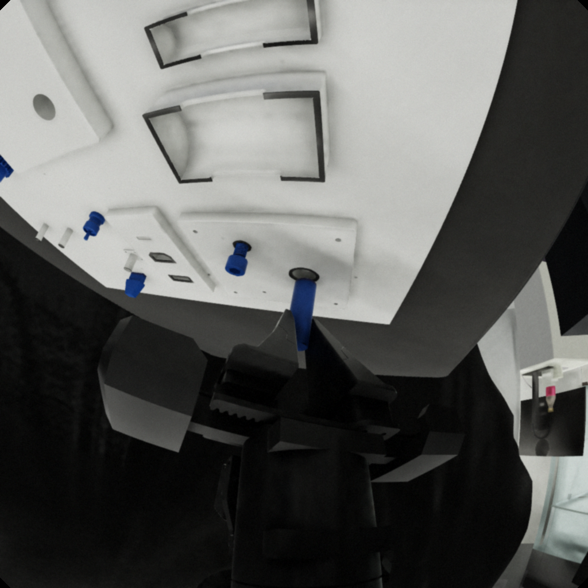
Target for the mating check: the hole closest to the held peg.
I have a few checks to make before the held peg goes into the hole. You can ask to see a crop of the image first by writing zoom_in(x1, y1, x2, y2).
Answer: zoom_in(250, 240, 360, 350)
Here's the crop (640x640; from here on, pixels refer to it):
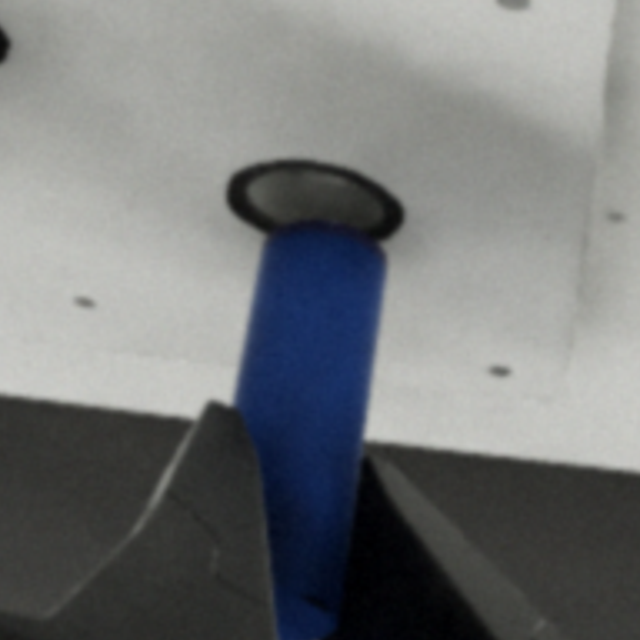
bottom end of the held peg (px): (325, 255)
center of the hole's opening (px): (314, 205)
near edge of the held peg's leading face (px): (332, 217)
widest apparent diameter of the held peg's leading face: 128 px
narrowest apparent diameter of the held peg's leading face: 74 px
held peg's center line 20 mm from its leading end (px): (302, 389)
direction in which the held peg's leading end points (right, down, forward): [0.16, -0.82, 0.55]
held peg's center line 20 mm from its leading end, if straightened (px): (299, 401)
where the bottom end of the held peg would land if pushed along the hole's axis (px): (327, 239)

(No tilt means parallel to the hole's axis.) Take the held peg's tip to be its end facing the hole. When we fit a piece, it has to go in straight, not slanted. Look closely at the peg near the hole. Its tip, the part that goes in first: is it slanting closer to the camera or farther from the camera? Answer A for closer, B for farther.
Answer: B

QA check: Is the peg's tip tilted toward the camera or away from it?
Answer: The tip is tilted 9° away from the camera.

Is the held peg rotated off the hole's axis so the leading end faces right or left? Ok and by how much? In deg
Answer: 0°

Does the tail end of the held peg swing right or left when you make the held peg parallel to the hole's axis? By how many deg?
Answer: 0°

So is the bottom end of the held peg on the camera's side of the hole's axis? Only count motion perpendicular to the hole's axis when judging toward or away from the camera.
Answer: no

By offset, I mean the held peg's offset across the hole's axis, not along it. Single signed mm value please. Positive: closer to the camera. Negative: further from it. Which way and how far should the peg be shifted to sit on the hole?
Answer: 8
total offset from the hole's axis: 9 mm
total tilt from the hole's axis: 9°
